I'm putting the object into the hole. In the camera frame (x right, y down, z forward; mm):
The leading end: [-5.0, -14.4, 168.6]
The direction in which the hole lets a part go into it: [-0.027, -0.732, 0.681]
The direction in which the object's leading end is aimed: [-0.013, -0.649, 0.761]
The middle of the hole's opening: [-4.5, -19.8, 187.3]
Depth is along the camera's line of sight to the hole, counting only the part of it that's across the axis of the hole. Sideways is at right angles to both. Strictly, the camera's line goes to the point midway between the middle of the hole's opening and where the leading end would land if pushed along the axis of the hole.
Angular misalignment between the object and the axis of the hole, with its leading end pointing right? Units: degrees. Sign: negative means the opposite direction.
1
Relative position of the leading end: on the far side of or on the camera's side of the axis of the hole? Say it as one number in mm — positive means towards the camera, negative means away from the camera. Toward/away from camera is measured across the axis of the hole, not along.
10
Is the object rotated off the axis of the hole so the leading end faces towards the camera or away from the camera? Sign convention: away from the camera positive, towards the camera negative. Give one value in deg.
7
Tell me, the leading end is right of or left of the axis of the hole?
Left
